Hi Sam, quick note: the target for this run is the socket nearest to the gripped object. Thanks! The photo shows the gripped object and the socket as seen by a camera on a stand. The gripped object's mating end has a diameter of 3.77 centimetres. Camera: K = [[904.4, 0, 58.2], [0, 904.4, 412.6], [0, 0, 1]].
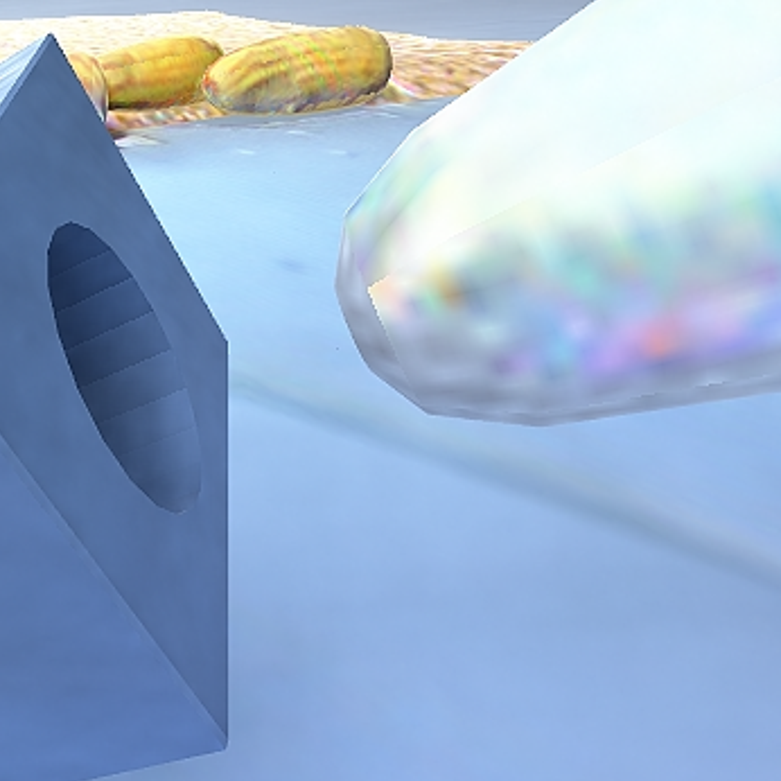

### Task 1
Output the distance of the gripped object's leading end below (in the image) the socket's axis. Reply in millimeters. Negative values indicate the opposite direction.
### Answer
+6.0

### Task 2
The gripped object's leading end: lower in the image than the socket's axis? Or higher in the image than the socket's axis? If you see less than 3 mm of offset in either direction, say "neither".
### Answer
lower

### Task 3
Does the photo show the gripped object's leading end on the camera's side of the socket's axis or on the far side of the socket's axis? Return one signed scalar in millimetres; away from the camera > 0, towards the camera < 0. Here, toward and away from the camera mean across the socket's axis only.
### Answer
+2.2

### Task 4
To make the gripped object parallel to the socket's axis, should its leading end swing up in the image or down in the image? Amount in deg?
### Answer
0.6° up

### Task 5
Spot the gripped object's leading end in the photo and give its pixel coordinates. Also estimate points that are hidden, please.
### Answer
[354, 327]

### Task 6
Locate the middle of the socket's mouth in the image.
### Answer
[132, 365]

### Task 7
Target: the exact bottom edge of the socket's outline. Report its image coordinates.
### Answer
[192, 509]

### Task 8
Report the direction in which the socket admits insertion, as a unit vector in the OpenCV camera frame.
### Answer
[-0.84, 0.35, 0.41]

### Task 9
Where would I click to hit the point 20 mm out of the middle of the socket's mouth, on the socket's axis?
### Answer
[282, 301]

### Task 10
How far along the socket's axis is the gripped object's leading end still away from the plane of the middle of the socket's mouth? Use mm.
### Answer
26.0 mm

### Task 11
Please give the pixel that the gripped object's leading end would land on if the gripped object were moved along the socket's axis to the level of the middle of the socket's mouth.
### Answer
[155, 407]

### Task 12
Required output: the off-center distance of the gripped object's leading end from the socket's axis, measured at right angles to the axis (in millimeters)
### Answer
6.4
